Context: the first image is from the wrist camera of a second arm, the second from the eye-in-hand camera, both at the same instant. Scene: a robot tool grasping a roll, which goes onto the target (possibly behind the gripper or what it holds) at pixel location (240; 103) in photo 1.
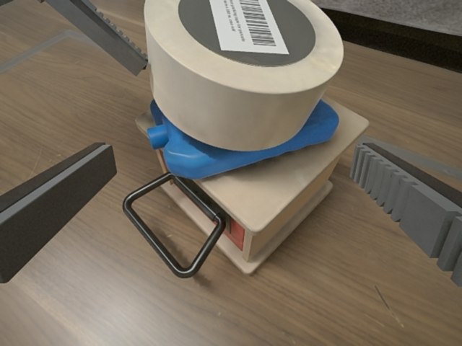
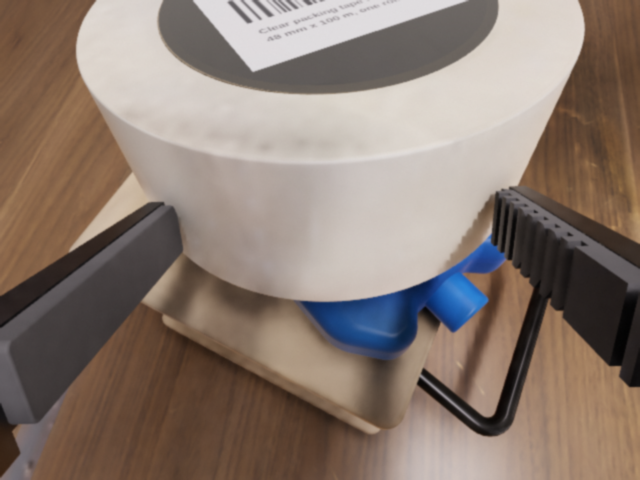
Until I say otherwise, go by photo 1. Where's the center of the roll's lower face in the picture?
(233, 84)
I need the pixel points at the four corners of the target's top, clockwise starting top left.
(148, 91), (291, 59), (340, 115), (170, 163)
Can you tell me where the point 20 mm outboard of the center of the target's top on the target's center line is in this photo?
(241, 81)
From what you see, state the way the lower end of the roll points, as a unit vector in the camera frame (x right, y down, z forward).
[-0.18, 0.51, 0.84]
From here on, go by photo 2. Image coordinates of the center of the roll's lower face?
(330, 147)
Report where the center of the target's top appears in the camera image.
(331, 159)
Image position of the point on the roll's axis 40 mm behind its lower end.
(326, 29)
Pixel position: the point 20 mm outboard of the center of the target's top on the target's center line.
(329, 123)
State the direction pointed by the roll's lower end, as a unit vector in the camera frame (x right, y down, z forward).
[0.04, 0.60, 0.80]
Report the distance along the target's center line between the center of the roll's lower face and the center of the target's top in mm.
15 mm
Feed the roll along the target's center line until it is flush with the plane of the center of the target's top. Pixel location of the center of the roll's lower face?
(331, 173)
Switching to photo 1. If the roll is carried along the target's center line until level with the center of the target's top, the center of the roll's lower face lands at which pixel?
(233, 101)
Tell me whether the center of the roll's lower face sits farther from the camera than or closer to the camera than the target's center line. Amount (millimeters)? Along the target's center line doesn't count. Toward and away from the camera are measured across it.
Farther, 2 mm
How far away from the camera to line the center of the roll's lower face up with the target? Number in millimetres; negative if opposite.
-2
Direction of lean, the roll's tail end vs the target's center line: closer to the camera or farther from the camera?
Closer
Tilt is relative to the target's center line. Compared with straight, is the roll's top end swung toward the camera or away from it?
The top end is swung toward the camera.
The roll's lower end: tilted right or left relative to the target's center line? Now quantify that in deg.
Left, 11°
